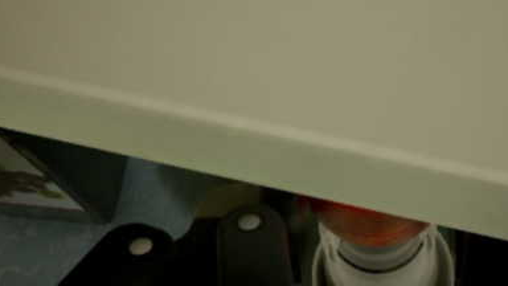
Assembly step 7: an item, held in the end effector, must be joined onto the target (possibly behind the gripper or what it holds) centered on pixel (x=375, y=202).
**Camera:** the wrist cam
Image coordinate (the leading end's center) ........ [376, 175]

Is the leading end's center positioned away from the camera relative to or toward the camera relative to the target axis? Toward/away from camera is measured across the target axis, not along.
Toward
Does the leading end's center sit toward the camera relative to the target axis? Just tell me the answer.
Yes
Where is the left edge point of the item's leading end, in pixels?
[303, 182]
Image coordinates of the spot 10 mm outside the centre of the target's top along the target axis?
[374, 190]
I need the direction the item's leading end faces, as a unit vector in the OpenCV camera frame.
[0.06, 0.48, 0.88]
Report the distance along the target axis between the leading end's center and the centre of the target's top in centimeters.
3.27 cm
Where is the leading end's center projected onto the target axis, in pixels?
[370, 157]
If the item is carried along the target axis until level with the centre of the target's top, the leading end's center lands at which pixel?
[380, 218]
